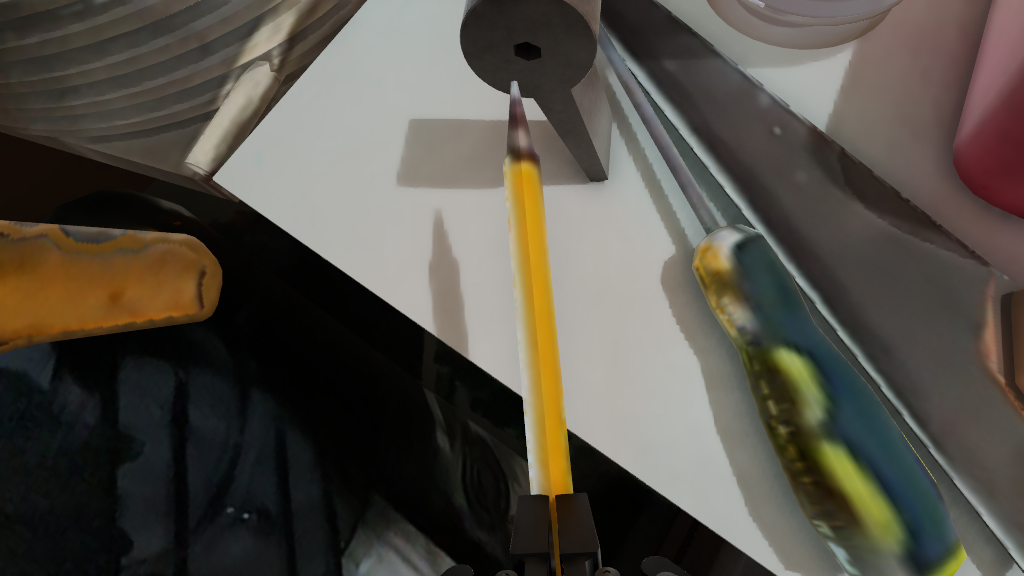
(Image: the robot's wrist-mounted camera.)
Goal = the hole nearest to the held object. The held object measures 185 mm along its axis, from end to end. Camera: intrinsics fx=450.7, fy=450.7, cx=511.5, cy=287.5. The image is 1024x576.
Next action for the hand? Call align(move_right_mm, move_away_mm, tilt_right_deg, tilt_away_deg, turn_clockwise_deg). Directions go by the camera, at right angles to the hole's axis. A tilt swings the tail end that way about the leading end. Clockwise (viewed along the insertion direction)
align(2.5, -0.7, -12, -6, 0)
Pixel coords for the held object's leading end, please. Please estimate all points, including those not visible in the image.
(514,82)
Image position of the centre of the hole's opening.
(527,51)
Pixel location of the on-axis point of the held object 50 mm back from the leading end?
(530,254)
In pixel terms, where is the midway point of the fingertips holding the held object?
(554,523)
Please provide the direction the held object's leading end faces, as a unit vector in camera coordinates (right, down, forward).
[-0.08, -0.98, 0.17]
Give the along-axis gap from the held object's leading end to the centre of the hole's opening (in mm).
11 mm
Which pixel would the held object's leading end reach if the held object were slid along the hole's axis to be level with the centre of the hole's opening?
(518,51)
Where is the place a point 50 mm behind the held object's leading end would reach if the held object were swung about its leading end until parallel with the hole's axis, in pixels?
(490,246)
